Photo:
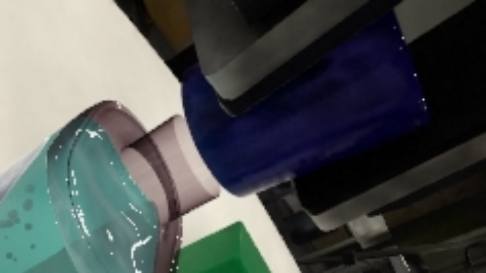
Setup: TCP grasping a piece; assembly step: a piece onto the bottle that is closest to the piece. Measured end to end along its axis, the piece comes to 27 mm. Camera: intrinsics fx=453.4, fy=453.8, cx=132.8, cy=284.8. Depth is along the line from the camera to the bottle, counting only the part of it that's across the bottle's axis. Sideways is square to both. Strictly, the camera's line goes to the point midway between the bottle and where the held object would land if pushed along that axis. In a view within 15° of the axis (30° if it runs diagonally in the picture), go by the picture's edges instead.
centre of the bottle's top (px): (146,185)
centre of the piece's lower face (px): (219,133)
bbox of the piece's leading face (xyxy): [179, 68, 251, 198]
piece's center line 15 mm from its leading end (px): (310,85)
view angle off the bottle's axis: 69 degrees
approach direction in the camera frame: [-0.80, 0.37, 0.47]
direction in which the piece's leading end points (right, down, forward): [-0.76, 0.26, 0.60]
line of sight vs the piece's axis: 70 degrees
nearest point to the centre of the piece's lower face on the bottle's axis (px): (221,142)
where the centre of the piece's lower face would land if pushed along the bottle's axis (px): (145,177)

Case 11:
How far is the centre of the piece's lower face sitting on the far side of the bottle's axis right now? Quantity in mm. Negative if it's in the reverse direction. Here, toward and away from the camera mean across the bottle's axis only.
1.4

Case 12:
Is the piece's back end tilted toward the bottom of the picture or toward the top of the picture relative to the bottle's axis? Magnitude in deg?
3 degrees down

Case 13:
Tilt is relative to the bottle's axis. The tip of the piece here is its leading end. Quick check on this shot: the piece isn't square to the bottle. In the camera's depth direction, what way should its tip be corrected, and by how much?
Toward the camera, 9°

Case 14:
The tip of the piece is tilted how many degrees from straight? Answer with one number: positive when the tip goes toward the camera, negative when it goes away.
-9°
